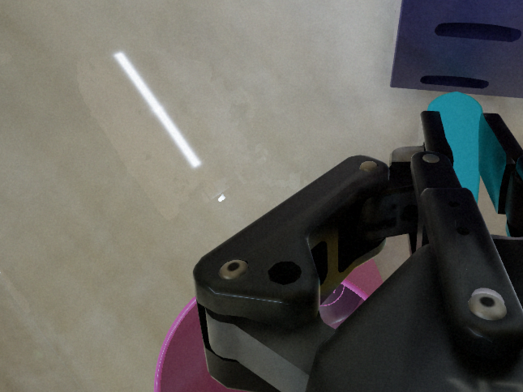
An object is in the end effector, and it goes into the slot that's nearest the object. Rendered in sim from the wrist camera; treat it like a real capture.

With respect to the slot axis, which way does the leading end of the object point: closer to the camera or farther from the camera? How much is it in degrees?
13° closer

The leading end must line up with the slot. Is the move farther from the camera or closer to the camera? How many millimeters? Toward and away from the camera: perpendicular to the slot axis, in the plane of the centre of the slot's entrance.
3.8 mm closer

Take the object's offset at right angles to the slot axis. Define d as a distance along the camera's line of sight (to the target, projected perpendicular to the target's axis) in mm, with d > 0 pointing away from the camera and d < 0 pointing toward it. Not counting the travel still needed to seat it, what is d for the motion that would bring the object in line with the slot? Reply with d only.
-3.8

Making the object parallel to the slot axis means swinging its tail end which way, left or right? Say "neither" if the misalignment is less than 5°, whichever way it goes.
neither
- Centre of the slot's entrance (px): [454, 81]
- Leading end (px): [455, 92]
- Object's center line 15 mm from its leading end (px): [455, 129]
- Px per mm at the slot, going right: 2.6
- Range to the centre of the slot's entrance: 17.4 cm
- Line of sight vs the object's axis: 79°
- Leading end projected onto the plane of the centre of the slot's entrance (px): [455, 85]
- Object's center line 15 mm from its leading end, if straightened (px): [454, 128]
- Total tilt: 13°
